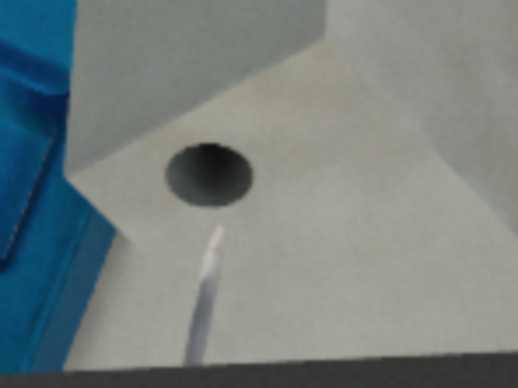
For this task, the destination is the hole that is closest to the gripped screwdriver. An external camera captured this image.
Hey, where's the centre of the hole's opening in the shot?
[209, 175]
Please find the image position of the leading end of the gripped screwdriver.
[220, 228]
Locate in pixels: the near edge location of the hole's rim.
[210, 143]
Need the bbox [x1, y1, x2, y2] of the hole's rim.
[165, 143, 253, 207]
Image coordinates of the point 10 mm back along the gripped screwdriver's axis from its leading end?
[202, 316]
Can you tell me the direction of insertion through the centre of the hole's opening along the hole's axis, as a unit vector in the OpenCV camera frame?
[0.03, -0.68, 0.73]
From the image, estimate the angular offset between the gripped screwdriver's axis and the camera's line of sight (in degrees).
44.1 deg
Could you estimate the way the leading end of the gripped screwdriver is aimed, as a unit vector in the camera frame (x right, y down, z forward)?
[0.14, -0.67, 0.73]
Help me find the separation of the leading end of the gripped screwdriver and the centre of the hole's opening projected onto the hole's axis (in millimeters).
10 mm
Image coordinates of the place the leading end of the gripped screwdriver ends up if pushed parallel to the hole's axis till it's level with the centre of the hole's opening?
[224, 138]
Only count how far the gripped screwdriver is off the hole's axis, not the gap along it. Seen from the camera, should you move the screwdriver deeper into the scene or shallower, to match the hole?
Deeper
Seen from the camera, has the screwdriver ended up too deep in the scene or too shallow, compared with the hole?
Too shallow
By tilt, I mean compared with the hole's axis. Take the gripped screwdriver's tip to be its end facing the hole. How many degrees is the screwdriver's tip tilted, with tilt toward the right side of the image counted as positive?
6.5°
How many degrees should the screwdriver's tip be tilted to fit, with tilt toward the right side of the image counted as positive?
-6.5°
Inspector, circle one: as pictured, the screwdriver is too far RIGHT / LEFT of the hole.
Right
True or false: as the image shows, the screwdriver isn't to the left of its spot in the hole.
True
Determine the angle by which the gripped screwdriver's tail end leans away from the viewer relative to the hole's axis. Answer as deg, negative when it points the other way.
-0.1
